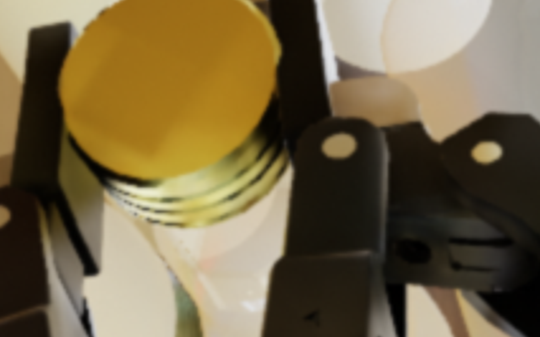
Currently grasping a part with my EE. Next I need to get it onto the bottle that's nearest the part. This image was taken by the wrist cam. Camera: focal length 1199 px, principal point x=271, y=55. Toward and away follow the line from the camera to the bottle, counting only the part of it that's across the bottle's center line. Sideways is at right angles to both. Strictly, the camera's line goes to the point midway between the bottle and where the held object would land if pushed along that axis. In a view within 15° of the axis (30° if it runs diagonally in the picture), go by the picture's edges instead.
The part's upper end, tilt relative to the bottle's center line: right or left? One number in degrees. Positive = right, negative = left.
0
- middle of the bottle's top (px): x=241, y=204
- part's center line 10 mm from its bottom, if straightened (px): x=175, y=91
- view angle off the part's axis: 29°
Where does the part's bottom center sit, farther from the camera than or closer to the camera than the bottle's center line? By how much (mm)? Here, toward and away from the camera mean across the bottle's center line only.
2 mm farther
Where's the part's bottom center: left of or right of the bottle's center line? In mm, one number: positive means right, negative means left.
0
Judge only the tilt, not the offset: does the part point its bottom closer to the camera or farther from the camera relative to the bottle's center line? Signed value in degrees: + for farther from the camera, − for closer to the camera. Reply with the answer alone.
+10
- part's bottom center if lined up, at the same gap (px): x=202, y=134
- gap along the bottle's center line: 23 mm
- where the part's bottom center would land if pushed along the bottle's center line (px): x=234, y=197
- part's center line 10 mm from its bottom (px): x=180, y=99
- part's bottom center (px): x=195, y=127
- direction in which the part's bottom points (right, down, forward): [0.18, 0.47, 0.87]
